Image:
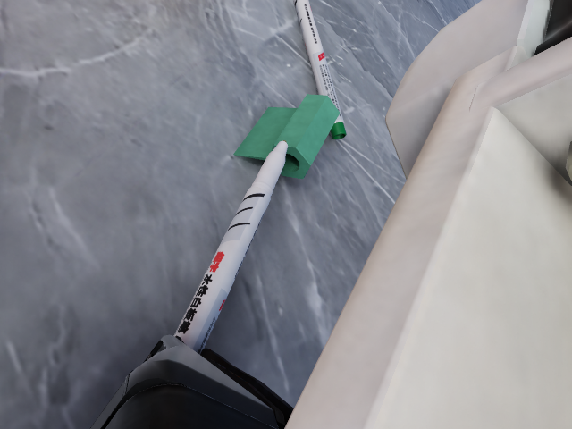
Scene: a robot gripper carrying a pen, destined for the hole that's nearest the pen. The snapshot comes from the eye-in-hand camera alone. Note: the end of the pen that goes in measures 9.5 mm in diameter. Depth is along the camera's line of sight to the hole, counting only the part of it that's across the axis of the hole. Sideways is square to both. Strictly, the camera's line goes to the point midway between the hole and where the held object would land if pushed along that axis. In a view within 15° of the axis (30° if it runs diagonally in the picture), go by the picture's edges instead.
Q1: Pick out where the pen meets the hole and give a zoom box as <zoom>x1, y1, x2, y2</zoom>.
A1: <zoom>220, 60, 360, 200</zoom>
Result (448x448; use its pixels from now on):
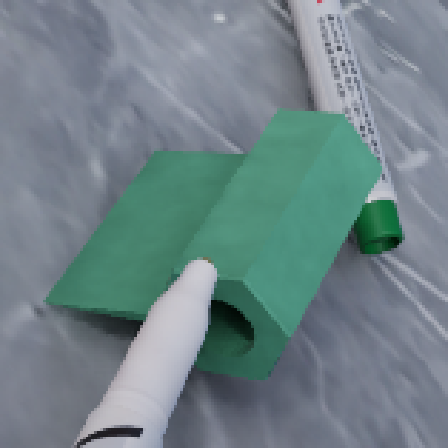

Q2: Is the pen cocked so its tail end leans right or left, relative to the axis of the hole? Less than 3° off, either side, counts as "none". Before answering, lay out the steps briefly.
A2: Leading end at (208, 258)
30 mm back along its center line: (132, 417)
If it were straight, that would be at (113, 407)
The difference has a component of 21.3 px right
At about 7.95 px/mm, that's 21.3 / 7.95 = 2.7 mm
Its tail end leans asin(2.7 / 30) = 5° that way, so its leading end points left
=> right

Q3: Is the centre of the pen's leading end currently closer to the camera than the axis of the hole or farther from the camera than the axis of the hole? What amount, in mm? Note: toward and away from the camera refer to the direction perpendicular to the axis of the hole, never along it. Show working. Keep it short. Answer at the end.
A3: Leading end at (208, 258), hole at (219, 327)
Gap along the axis ≈ 0.4 mm
Pushed straight in, it lands at (209, 257)
Its miss has a component of 54.2 px closer to the camera
Scale that way ≈ 4.66 px/mm
Offset = 54.2 / 4.66 = 11.6 mm
=> closer, 11.6 mm

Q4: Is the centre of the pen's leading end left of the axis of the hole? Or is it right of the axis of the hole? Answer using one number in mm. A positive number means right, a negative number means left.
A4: -6.6

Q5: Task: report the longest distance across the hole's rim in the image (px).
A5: 76 px

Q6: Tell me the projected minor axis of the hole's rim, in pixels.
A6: 49 px

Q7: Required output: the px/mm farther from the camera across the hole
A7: 4.4

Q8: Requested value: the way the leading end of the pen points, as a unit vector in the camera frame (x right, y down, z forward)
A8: [0.32, -0.77, 0.55]
